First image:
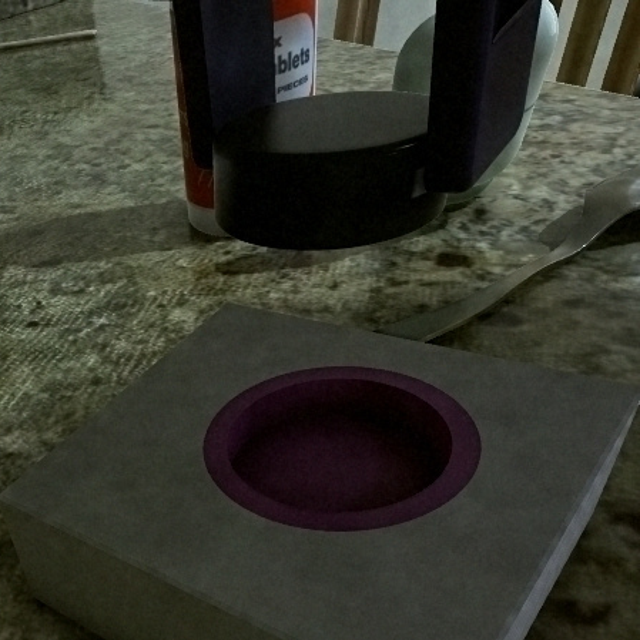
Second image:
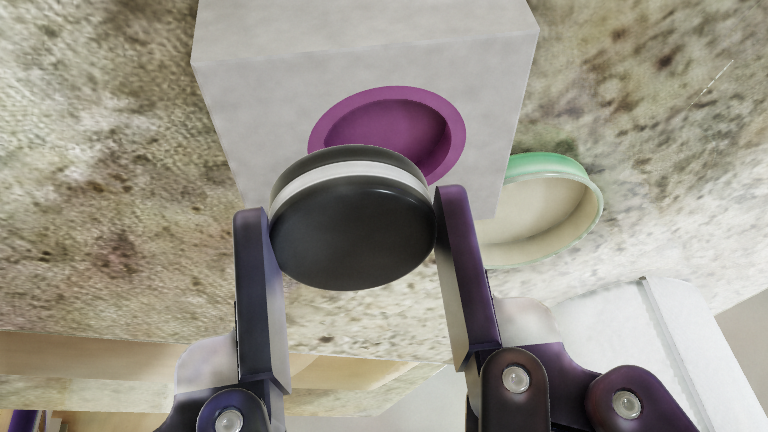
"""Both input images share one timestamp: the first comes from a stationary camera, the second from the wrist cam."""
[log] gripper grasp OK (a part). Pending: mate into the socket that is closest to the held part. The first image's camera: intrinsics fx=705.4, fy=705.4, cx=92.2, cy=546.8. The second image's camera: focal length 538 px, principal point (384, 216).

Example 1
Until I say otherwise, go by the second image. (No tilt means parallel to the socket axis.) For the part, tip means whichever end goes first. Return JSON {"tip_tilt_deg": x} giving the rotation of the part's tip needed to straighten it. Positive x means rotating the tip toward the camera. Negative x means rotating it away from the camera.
{"tip_tilt_deg": 4}
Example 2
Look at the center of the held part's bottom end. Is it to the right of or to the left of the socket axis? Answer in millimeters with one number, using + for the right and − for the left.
-13
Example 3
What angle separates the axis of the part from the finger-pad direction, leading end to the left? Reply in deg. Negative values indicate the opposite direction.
0
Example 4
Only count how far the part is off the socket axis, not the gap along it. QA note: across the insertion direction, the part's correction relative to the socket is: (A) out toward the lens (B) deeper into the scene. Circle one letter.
B
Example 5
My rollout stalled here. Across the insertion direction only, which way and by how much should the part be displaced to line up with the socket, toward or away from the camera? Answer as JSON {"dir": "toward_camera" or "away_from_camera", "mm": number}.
{"dir": "away_from_camera", "mm": 20}
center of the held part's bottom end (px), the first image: (325, 208)
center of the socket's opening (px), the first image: (334, 438)
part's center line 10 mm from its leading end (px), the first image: (330, 147)
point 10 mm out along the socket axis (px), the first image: (337, 395)
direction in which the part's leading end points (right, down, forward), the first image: [0.14, 0.72, 0.68]
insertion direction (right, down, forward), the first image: [0.19, 0.69, 0.70]
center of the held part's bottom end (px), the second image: (349, 202)
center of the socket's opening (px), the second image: (387, 148)
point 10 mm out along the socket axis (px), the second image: (391, 172)
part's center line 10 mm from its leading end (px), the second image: (353, 233)
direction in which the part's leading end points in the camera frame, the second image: [-0.13, -0.76, 0.64]
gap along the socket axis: 35 mm
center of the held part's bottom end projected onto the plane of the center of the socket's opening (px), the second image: (339, 108)
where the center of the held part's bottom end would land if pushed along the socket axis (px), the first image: (318, 372)
